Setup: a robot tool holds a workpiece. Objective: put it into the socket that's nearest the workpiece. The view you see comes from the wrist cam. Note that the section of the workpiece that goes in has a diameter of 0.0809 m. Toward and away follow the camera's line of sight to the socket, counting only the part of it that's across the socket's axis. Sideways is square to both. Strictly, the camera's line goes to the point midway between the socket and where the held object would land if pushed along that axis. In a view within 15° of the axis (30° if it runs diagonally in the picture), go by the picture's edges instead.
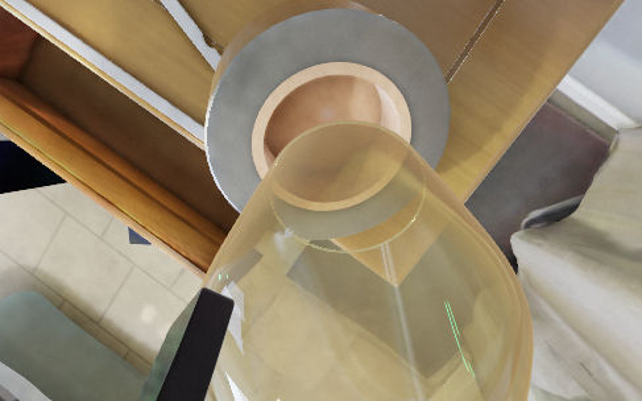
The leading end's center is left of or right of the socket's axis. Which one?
Left
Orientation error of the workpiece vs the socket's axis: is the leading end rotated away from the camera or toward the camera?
Away
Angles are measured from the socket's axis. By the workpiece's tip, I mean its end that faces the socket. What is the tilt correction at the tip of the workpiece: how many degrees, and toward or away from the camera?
5° toward the camera
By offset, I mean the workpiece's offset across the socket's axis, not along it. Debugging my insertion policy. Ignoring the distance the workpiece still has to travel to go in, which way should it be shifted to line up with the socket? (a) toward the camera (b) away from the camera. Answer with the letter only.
b
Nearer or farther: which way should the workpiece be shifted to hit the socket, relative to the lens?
Farther
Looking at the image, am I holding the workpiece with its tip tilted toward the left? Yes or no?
No
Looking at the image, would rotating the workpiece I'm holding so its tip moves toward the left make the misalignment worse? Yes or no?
No
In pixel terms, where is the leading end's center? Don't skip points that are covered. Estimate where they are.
(347, 193)
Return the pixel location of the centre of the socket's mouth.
(334, 144)
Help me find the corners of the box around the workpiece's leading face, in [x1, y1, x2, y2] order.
[268, 119, 426, 251]
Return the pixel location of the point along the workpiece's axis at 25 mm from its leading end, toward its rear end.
(349, 229)
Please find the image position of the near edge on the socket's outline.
(305, 82)
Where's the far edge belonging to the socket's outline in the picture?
(357, 195)
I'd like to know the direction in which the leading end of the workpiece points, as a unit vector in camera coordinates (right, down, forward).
[0.01, -0.55, 0.84]
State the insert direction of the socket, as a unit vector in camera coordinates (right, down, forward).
[-0.20, -0.54, 0.82]
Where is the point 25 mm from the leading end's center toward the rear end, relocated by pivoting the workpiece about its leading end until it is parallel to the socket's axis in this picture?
(362, 229)
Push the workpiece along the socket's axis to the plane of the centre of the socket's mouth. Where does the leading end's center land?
(319, 130)
